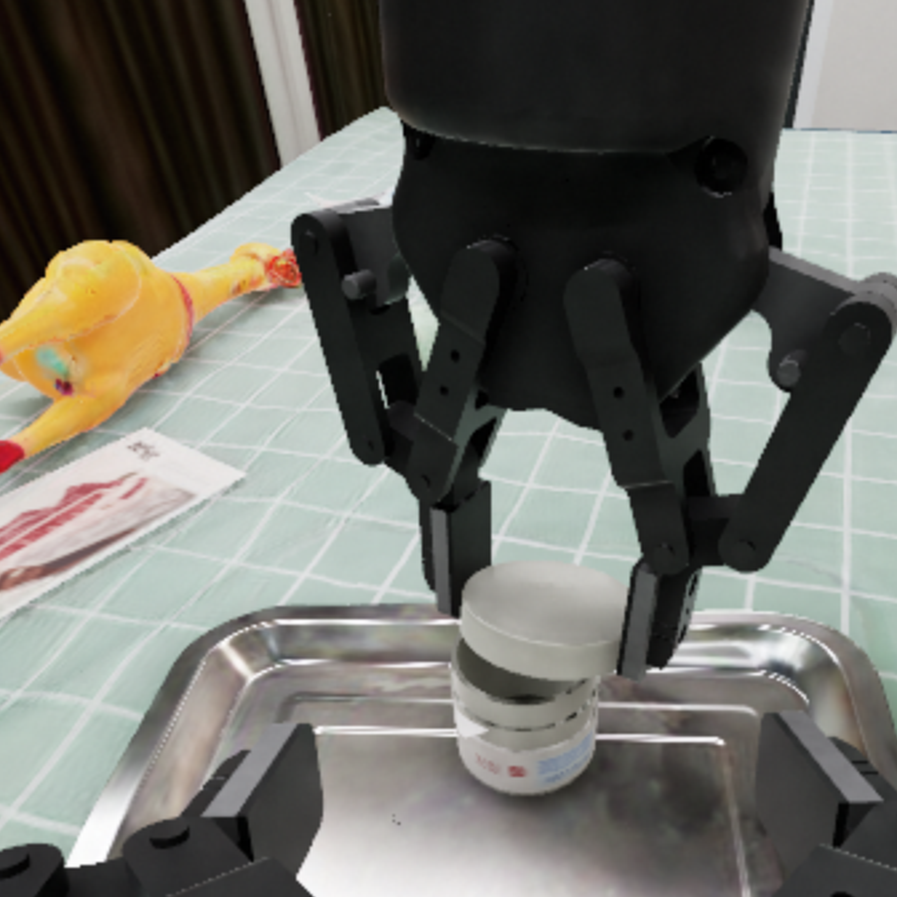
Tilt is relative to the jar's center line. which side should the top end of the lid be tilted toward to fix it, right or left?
left

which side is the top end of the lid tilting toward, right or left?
right

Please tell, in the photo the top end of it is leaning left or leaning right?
right

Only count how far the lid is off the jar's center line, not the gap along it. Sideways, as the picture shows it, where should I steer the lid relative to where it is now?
Further left

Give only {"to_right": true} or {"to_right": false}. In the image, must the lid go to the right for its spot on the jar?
{"to_right": false}

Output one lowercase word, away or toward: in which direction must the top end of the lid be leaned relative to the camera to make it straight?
toward

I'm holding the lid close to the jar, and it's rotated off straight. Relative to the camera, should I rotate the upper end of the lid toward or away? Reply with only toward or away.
toward

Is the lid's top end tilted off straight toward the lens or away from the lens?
Away from the lens, 13 degrees.

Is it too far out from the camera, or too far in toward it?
Too far in toward the camera, 2.4 mm.

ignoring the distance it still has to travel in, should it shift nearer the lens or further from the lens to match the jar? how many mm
further from the lens, 2.4 mm
